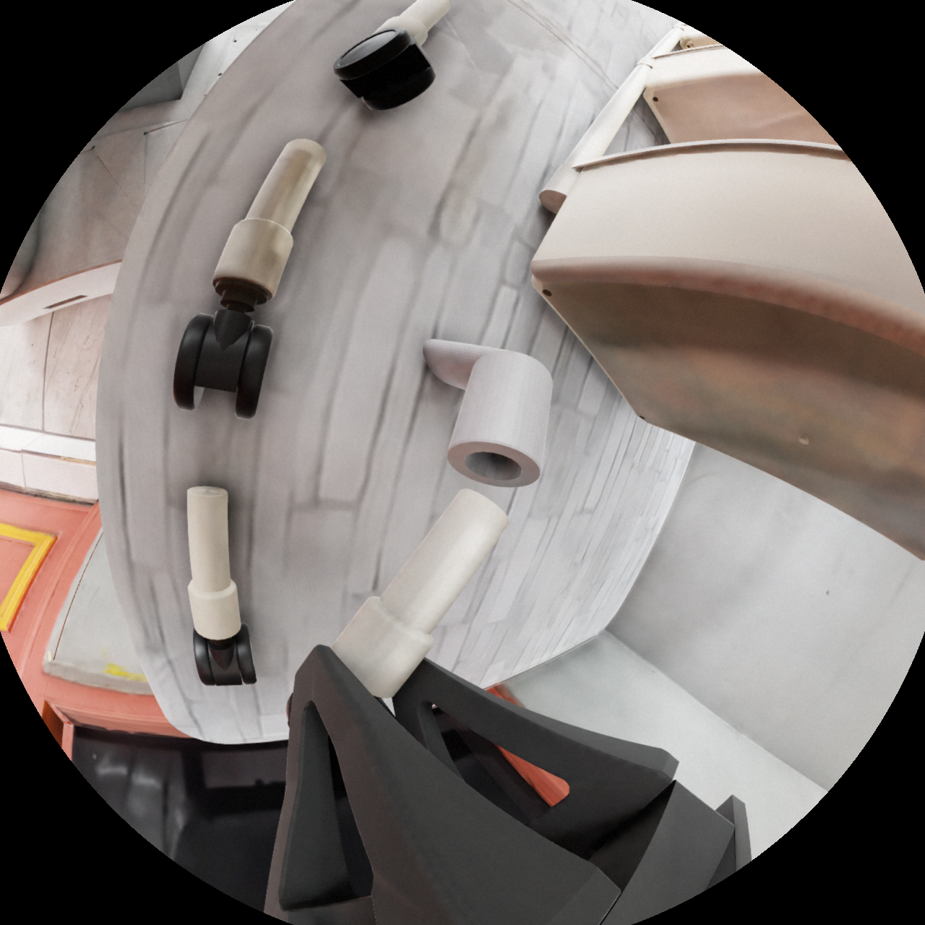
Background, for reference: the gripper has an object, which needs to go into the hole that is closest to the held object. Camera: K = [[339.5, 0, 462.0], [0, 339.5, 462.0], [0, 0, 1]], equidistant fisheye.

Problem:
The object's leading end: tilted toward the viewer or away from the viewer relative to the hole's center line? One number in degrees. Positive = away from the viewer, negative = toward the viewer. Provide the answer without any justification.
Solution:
-4

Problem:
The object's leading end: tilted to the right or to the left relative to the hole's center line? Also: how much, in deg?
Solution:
Right, 21°

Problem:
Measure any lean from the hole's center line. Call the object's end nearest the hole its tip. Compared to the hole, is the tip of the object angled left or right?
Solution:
Right.
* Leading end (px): [485, 505]
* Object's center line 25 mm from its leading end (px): [429, 582]
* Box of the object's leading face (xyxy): [461, 487, 510, 523]
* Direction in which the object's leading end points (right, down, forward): [0.57, -0.76, 0.31]

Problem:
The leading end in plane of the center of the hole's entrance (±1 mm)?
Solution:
No
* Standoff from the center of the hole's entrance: 11.7 mm
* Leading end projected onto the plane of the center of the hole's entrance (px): [494, 467]
